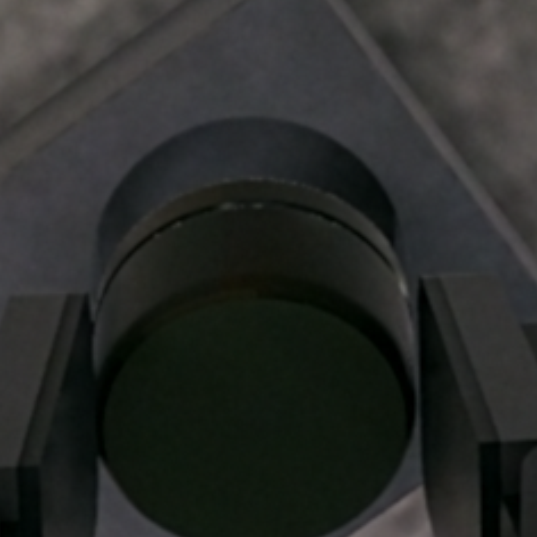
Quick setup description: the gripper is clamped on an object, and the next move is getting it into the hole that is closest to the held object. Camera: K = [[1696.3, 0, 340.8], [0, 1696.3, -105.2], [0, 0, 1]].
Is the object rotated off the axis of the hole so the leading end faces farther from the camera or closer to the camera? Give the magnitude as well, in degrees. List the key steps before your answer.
If it were straight, the object would be seen about 23° from end-on
It's seen about 34° from end-on
Its rear end leans 34 - 23 = 11° farther from the camera, so its leading end points closer to the camera
Answer: 11° closer

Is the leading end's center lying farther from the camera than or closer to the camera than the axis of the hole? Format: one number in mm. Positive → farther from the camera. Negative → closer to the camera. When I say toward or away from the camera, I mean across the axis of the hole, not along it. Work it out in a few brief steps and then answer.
Leading end at (253, 313), hole at (249, 268)
Gap along the axis ≈ 20.1 mm
Pushed straight in, it lands at (249, 241)
Its miss has a component of 27.1 px closer to the camera
Scale that way ≈ 8.39 px/mm
Offset = 27.1 / 8.39 = 3.2 mm
Answer: -3.2
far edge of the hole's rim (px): (257, 416)
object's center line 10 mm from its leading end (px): (254, 373)
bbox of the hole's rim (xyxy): [91, 117, 405, 415]
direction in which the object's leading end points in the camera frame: [-0.06, -0.34, 0.94]
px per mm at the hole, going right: 8.8
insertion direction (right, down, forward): [-0.08, -0.16, 0.98]
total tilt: 11°
